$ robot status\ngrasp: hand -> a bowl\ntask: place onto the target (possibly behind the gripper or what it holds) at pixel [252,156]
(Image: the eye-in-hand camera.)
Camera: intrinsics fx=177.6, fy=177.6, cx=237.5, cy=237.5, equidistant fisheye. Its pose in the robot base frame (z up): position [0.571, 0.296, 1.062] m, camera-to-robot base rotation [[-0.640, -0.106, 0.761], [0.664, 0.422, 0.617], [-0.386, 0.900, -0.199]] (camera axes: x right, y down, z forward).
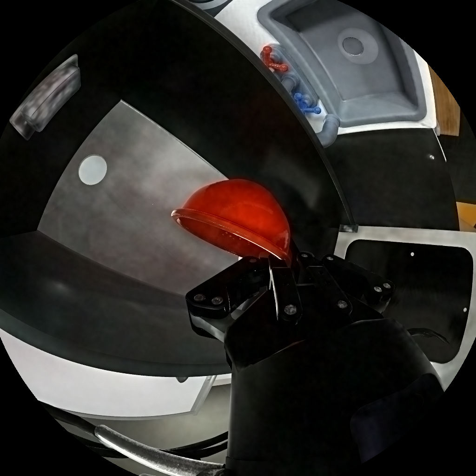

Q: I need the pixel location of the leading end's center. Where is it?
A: [250, 194]
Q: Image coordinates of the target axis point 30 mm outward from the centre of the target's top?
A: [239, 180]
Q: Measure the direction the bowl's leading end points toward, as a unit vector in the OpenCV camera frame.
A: [0.39, -0.90, 0.20]
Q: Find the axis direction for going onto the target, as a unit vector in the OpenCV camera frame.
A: [0.39, -0.90, 0.20]
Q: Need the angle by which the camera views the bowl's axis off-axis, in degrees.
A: 64.0
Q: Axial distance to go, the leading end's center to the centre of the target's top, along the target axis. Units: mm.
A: 31 mm
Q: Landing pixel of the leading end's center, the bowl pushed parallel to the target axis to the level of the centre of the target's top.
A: [261, 169]
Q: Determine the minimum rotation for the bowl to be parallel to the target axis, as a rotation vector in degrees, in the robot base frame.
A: [0, 0, 0]
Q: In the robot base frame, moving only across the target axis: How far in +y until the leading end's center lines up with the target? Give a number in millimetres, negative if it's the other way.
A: -19
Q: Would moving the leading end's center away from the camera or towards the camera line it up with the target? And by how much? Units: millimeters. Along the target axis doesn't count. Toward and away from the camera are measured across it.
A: 14 mm towards
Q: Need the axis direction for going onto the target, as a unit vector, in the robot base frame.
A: [0.00, 0.00, -1.00]
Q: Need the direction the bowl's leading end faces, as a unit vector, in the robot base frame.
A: [0.00, 0.00, -1.00]
